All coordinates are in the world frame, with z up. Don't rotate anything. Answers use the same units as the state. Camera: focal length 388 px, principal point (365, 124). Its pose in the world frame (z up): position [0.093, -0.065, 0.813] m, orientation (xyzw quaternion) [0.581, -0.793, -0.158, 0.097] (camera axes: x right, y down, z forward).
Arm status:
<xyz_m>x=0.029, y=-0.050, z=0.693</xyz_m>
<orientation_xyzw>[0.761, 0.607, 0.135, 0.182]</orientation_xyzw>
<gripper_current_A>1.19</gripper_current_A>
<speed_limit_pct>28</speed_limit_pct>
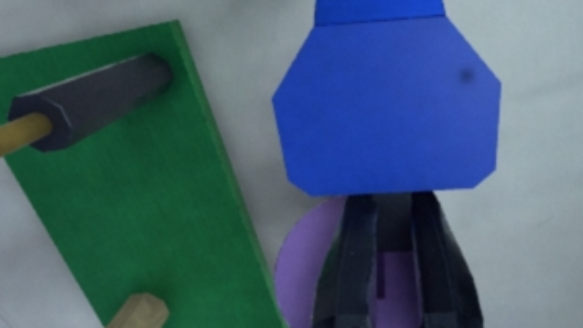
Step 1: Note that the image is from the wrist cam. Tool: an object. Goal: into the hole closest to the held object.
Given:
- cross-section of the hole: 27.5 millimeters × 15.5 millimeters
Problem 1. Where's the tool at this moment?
x=0.029, y=-0.050, z=0.693
